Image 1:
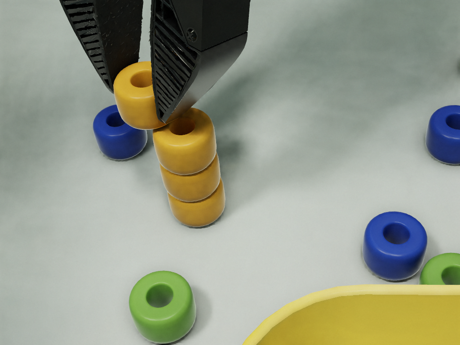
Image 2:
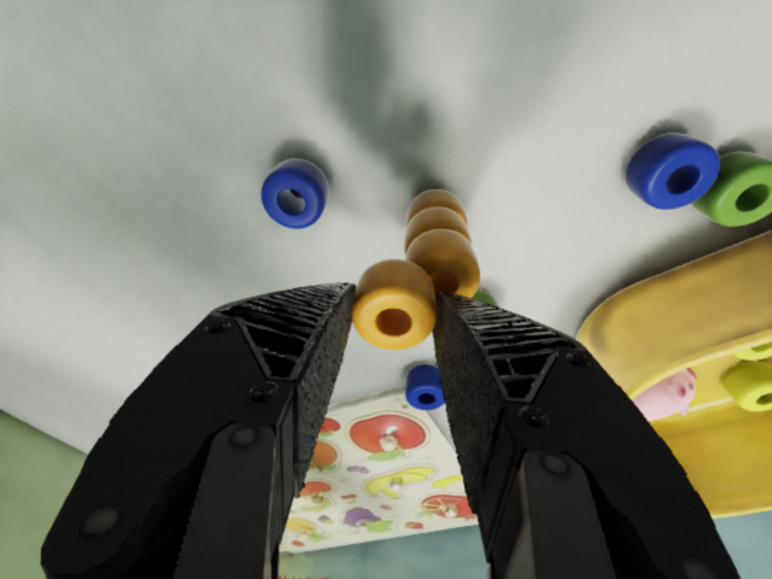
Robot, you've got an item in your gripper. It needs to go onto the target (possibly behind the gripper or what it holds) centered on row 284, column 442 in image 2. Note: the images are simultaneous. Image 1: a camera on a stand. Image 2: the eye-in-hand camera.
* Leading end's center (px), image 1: [150, 111]
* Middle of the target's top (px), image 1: [182, 125]
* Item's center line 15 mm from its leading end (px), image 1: [145, 85]
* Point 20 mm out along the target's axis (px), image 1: [175, 91]
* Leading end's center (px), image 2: [395, 288]
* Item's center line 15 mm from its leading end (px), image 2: [393, 314]
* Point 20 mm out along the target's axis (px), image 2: [448, 321]
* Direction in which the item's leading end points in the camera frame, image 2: [0.05, -0.59, 0.81]
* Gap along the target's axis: 1 mm
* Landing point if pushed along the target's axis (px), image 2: [395, 286]
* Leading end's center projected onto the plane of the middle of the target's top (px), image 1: [151, 113]
